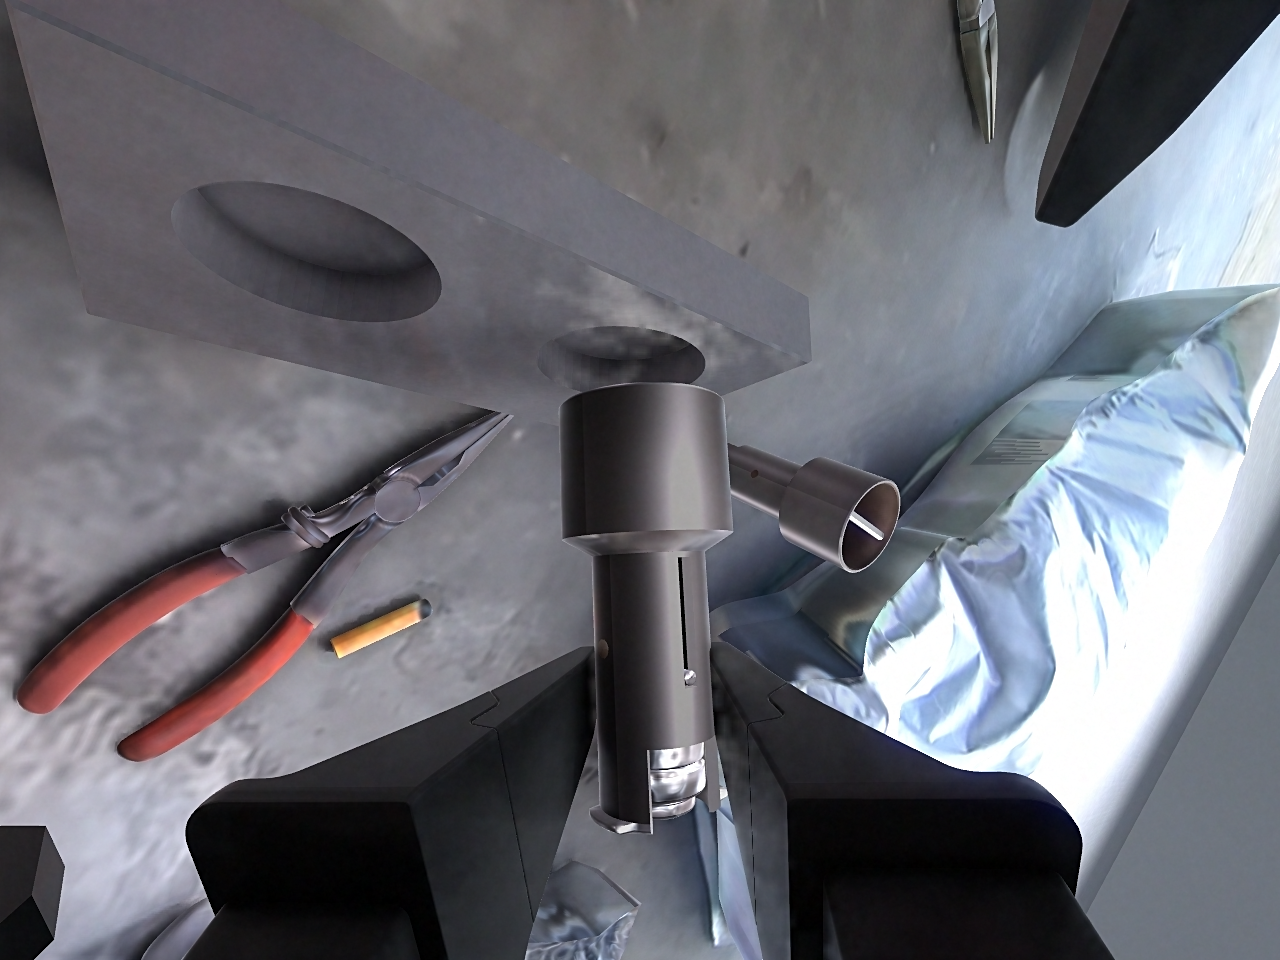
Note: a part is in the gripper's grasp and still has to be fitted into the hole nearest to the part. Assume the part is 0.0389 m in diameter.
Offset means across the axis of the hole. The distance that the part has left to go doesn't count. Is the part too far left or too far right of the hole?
right

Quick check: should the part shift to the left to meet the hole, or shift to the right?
It should shift to the left.

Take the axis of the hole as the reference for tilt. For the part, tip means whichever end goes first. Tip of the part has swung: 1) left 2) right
1

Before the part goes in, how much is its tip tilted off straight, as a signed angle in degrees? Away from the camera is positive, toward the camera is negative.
-4°

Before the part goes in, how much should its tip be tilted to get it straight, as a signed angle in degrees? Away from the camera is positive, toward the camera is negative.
+4°
